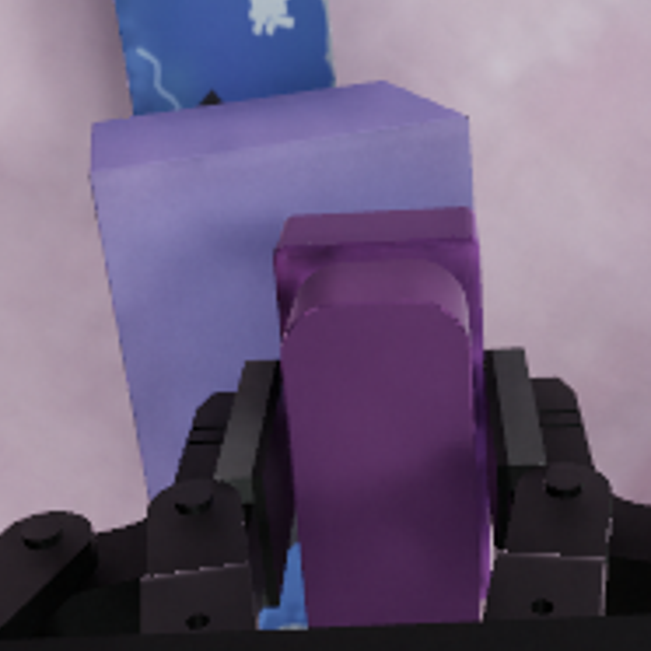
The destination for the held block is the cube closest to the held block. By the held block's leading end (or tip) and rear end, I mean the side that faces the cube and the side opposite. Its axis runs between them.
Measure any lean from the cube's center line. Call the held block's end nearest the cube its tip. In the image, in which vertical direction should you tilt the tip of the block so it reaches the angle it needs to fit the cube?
Down

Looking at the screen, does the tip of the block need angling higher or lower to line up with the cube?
Lower

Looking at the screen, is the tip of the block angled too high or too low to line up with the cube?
Too high

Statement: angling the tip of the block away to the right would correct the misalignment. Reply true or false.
false

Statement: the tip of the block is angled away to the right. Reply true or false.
true

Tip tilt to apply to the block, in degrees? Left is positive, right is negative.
+15°

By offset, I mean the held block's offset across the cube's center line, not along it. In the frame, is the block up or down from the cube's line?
It's down from the line in the frame.

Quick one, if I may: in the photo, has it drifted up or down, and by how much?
Down, 3.6 mm

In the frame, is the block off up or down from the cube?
down

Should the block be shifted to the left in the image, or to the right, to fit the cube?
It should be shifted to the left.

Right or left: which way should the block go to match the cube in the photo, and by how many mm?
Left, 9.1 mm

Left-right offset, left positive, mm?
-9.1 mm

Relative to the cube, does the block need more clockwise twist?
No.

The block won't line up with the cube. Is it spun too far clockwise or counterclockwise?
It's spun 2° too far clockwise.

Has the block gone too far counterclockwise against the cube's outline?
No
